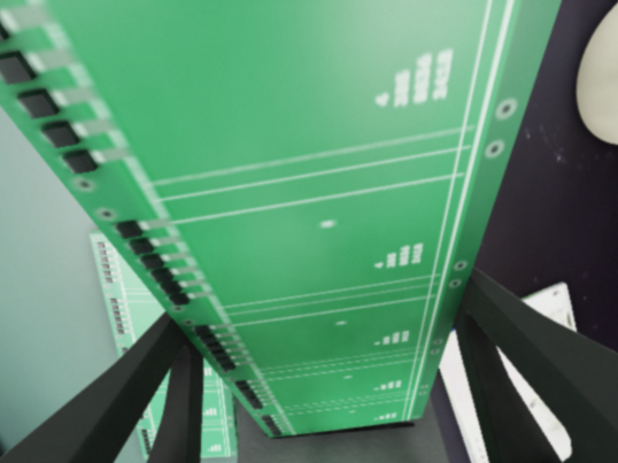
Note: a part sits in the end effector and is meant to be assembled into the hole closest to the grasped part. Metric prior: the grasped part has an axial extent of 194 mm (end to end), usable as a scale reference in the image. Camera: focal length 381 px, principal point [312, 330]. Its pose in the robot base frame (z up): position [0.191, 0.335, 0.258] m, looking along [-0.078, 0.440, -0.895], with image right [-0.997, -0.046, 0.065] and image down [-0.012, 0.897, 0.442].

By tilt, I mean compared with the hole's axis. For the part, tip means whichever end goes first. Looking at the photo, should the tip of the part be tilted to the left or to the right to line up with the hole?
To the left.
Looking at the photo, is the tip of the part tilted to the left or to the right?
To the right.
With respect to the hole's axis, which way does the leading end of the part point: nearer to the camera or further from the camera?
further
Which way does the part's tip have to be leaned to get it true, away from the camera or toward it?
Toward
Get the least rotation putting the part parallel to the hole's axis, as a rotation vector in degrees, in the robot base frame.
[6, -4, -9]
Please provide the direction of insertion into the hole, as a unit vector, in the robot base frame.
[-0.03, 0.90, -0.44]
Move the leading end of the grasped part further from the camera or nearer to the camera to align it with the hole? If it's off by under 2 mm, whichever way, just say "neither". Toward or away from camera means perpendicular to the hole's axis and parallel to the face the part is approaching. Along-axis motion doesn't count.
further
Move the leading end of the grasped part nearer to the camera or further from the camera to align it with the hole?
further
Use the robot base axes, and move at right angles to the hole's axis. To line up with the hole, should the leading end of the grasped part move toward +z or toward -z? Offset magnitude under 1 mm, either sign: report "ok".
-z
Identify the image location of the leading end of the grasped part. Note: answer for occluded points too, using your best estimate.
[344, 427]
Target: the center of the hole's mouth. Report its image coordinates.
[340, 428]
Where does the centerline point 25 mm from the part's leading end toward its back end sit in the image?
[340, 411]
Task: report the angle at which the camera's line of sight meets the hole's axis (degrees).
24
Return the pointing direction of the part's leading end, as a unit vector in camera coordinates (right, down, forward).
[0.13, 0.52, 0.84]
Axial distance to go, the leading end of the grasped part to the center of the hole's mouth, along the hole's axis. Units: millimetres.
10 mm
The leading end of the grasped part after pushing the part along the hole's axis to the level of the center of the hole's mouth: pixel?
[342, 434]
